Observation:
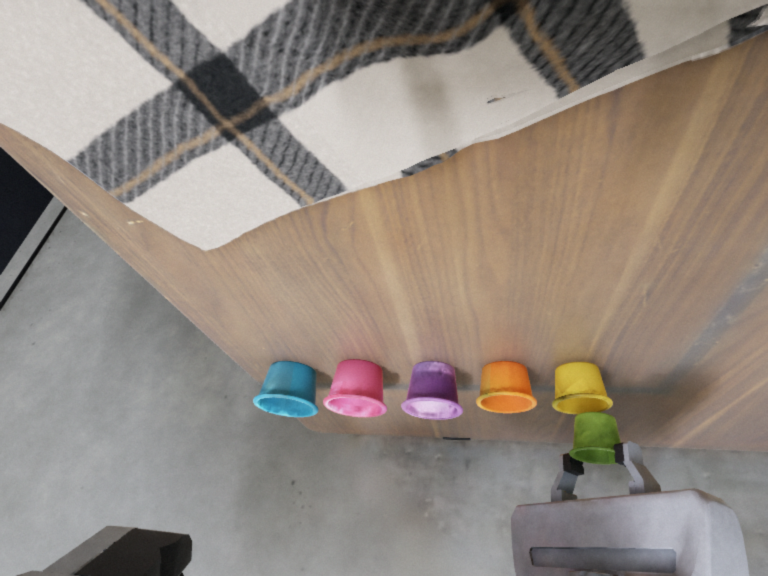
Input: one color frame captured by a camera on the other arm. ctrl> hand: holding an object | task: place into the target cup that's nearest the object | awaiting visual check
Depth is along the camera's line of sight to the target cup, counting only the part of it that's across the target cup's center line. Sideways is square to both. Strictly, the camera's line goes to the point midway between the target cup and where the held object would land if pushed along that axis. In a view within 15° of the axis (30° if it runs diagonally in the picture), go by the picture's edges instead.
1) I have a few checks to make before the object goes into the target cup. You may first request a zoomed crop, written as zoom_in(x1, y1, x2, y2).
zoom_in(540, 360, 650, 470)
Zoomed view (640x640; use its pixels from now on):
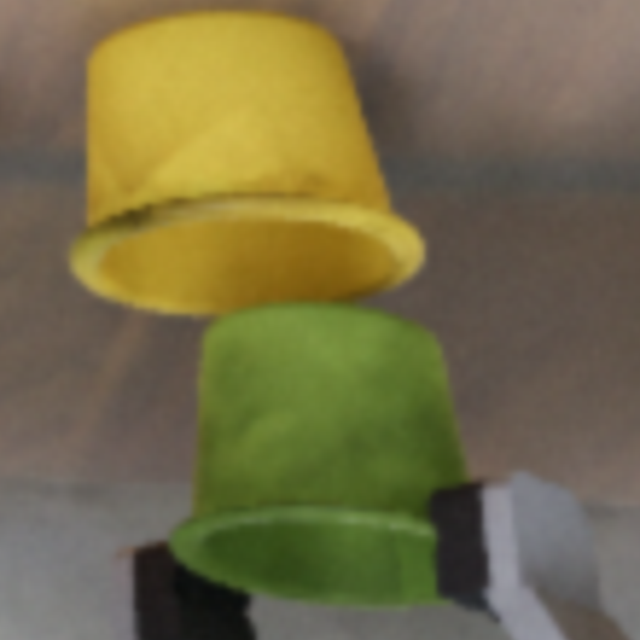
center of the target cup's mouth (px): [243, 266]
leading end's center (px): [319, 338]
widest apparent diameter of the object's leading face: 238 px
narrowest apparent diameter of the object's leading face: 80 px
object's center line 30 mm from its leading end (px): [333, 517]
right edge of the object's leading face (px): [439, 342]
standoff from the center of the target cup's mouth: 9.3 mm
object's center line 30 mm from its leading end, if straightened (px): [349, 520]
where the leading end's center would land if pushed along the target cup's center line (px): [310, 285]

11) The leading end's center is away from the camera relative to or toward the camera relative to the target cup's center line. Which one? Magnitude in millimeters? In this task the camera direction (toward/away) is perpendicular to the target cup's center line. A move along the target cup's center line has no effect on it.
Can't tell exactly from this view: somewhere between 8.0 mm away and 20.0 mm away. A closer look or another angle would help.

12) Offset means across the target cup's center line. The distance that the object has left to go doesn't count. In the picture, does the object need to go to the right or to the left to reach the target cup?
It needs to go to the left.

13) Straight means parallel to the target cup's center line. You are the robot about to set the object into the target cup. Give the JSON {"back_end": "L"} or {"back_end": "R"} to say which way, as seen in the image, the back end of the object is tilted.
{"back_end": "L"}
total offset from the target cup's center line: 14.7 mm
